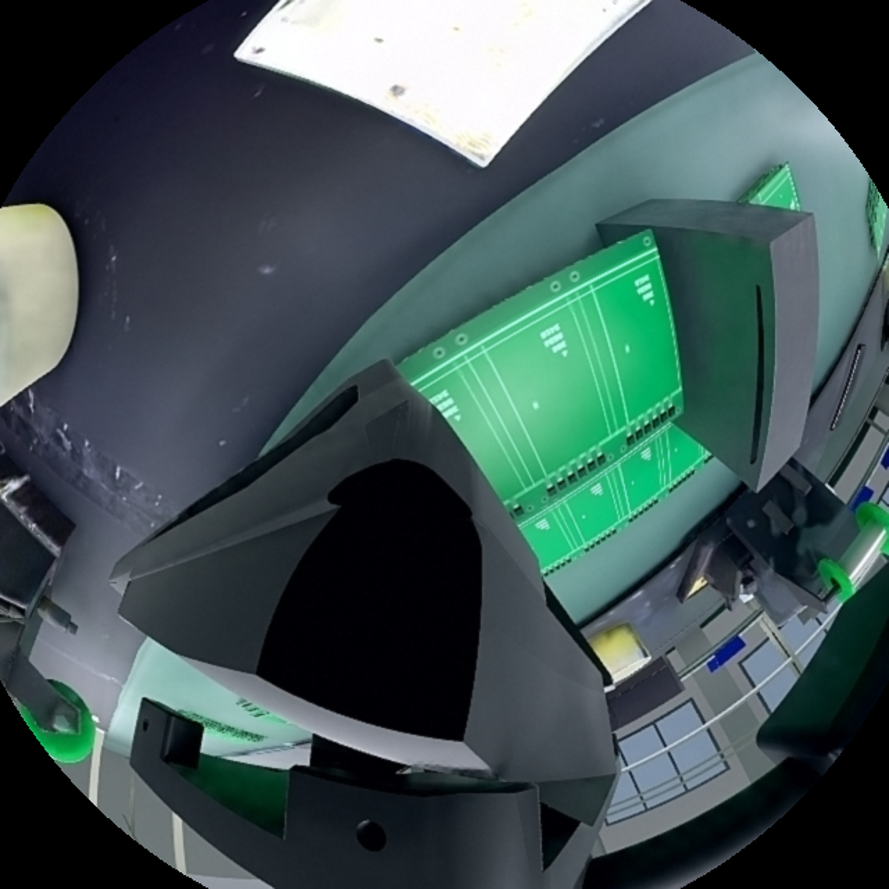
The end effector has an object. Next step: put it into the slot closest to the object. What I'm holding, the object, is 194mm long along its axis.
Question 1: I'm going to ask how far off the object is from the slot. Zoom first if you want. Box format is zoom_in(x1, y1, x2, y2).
zoom_in(449, 130, 889, 570)
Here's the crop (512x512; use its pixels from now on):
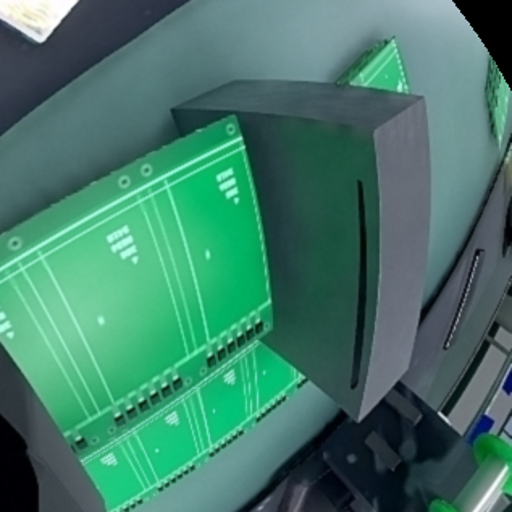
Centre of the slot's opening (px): (361, 303)
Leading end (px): (262, 235)
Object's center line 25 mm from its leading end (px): (208, 269)
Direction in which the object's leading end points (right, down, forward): [0.85, -0.51, -0.10]
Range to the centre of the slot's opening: 14.0 cm
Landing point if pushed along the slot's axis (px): (282, 221)
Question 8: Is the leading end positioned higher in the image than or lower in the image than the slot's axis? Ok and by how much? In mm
36.3 mm higher
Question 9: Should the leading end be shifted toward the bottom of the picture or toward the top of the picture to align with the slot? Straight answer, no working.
Down
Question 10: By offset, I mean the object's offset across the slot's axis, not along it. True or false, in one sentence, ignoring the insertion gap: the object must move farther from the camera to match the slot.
False, it must not move farther from the camera.
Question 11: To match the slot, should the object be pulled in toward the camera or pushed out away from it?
Pulled in
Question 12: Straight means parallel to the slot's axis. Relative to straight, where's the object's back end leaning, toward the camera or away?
It's leaning toward the camera.
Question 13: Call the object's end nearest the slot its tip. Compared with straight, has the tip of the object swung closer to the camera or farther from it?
farther
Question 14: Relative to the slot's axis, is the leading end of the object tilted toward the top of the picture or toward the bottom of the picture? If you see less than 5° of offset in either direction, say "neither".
neither
